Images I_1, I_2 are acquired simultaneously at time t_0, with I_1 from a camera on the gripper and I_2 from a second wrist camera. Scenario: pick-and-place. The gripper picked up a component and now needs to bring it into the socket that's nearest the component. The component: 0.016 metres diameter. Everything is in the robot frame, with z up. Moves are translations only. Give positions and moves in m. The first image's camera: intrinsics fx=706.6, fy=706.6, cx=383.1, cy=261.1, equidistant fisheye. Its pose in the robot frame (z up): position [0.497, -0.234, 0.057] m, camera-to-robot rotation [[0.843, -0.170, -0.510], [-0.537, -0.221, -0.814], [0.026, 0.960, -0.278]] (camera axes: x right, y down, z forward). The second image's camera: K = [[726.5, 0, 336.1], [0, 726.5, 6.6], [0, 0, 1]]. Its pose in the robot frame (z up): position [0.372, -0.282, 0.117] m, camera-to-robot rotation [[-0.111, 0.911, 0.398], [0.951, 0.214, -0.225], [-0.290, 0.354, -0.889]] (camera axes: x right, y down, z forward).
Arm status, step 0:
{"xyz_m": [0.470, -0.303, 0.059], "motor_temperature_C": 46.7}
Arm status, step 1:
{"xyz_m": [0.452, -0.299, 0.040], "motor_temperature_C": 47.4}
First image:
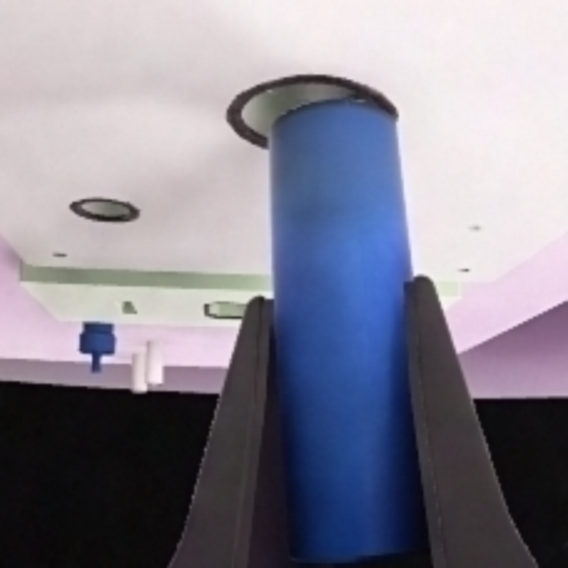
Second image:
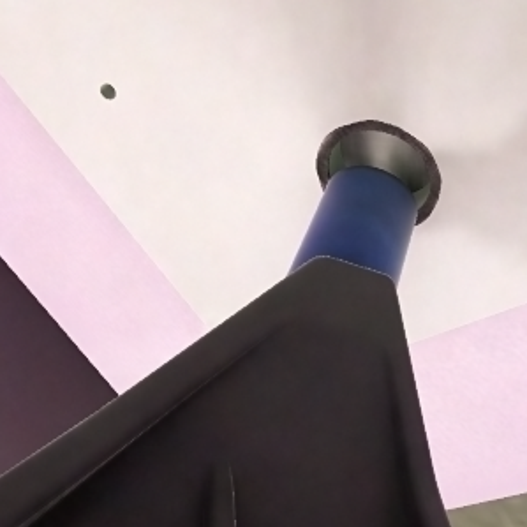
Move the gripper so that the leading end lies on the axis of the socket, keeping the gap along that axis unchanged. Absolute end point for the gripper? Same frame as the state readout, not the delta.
[0.449, -0.299, 0.040]
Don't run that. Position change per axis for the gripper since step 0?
[-0.018, 0.004, -0.019]
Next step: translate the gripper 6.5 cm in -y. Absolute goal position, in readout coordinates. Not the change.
[0.452, -0.364, 0.040]
